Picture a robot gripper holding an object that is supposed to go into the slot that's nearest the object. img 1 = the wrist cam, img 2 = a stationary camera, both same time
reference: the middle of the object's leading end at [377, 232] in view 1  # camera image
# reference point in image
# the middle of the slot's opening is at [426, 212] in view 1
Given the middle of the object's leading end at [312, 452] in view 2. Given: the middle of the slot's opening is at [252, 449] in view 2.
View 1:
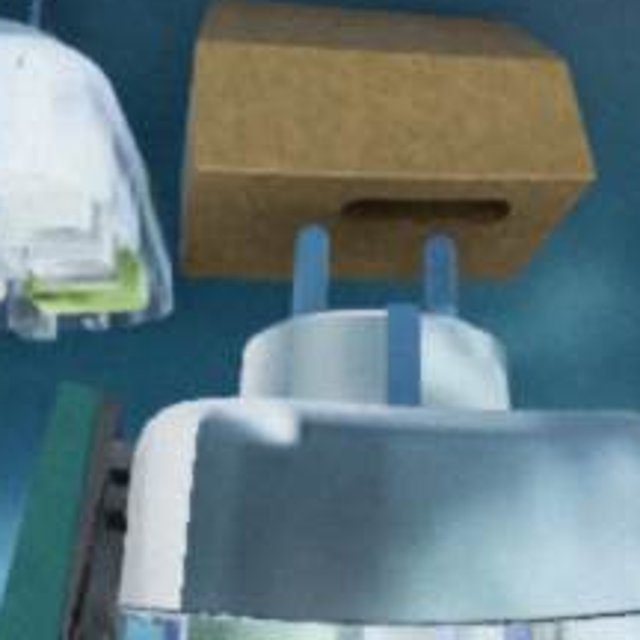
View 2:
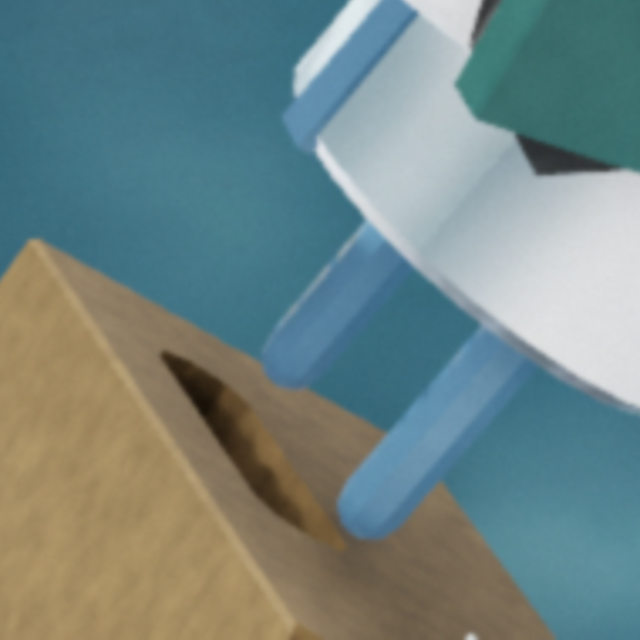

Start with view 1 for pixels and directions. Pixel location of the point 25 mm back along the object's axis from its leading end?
[374, 392]
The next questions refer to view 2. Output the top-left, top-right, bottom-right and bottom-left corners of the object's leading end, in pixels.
[244, 352], [290, 378], [382, 556], [336, 530]
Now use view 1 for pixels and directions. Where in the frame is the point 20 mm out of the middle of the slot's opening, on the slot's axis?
[442, 333]
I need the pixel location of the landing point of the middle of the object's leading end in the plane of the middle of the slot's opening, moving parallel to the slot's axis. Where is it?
[375, 209]
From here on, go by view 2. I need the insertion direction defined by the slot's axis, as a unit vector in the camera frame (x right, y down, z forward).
[-0.58, 0.80, 0.15]
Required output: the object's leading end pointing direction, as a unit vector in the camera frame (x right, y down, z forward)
[-0.63, 0.74, 0.22]
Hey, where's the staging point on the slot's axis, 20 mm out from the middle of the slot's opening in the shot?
[418, 220]
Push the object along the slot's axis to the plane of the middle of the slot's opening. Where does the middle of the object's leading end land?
[280, 497]
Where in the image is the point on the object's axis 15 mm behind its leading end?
[450, 292]
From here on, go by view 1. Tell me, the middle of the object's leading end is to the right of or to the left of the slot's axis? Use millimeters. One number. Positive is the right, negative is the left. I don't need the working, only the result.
-7.6
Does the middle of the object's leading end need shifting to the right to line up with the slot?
Yes
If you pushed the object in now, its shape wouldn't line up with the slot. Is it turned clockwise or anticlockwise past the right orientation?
It's turned anticlockwise past it.
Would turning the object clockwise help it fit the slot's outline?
Yes.
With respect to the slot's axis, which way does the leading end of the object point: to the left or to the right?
Right
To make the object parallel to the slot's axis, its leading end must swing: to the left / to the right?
Left
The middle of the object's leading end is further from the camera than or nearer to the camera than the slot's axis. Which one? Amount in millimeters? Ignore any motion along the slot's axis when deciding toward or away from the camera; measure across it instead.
Nearer, 3.2 mm
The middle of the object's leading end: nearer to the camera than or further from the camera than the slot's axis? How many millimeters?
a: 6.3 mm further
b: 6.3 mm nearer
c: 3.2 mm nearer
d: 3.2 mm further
c
